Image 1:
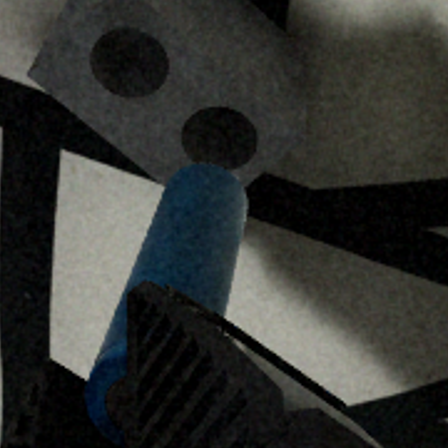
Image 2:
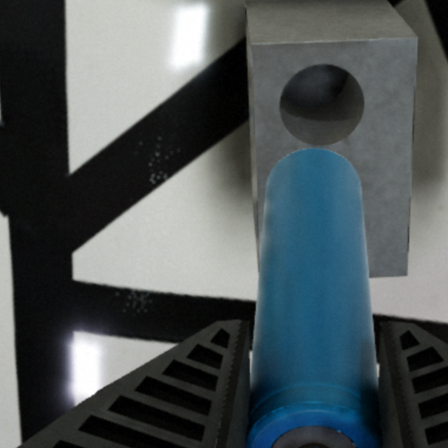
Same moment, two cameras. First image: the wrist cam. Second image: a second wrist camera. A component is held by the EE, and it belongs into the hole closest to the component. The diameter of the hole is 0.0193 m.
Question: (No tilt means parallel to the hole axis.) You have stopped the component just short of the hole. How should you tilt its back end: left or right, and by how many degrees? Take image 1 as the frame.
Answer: Right, 3°

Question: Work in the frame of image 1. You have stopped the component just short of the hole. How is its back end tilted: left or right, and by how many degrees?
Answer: Left, 3°

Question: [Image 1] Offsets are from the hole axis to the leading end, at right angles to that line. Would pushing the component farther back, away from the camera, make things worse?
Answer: No

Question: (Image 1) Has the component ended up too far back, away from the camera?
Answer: No

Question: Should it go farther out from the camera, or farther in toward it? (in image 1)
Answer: Farther out from the camera, 7 mm.

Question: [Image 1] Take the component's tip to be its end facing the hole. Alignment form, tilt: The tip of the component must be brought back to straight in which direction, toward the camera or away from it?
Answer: The tip must be brought back 9° toward the camera.

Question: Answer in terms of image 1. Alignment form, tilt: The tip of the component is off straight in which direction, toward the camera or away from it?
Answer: The tip is off straight by 9° away from the camera.
